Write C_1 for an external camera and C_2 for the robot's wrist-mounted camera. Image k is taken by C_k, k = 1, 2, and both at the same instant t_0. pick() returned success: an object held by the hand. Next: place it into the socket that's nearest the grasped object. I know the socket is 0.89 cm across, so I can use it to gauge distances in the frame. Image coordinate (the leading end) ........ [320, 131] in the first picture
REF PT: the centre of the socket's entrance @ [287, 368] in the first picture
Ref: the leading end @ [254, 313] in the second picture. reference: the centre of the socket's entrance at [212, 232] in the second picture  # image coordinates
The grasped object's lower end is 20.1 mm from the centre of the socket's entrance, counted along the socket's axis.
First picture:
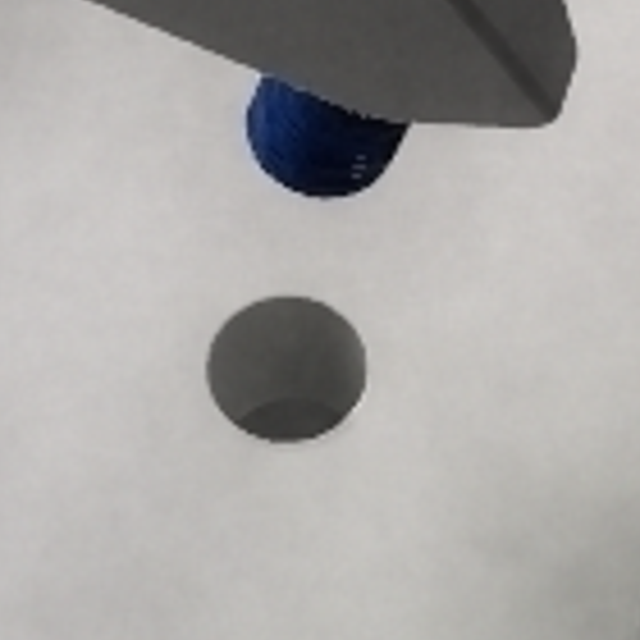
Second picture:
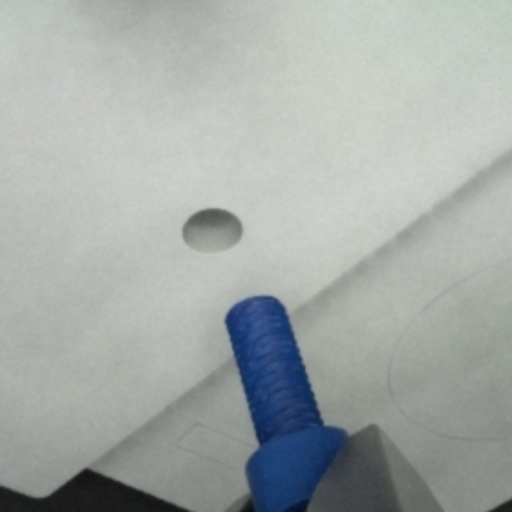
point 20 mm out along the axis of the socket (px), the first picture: [277, 209]
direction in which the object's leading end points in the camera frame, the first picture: [-0.20, 0.41, 0.89]
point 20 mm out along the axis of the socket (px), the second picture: [221, 328]
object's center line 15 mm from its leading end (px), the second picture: [286, 412]
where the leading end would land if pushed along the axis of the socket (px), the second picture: [241, 218]
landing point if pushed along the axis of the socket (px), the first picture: [327, 296]
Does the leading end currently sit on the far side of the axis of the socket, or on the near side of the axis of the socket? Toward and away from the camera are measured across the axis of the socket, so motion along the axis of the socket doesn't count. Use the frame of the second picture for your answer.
near side
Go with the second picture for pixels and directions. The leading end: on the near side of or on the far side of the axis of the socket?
near side
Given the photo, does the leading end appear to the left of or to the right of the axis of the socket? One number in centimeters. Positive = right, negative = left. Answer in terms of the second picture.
0.46
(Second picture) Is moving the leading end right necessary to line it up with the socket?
no
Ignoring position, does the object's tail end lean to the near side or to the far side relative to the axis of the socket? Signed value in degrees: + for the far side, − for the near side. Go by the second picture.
10
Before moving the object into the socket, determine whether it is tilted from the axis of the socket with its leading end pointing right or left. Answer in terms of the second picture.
left
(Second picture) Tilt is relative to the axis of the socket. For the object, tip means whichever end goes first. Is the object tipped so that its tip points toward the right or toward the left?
Its tip points toward the left.
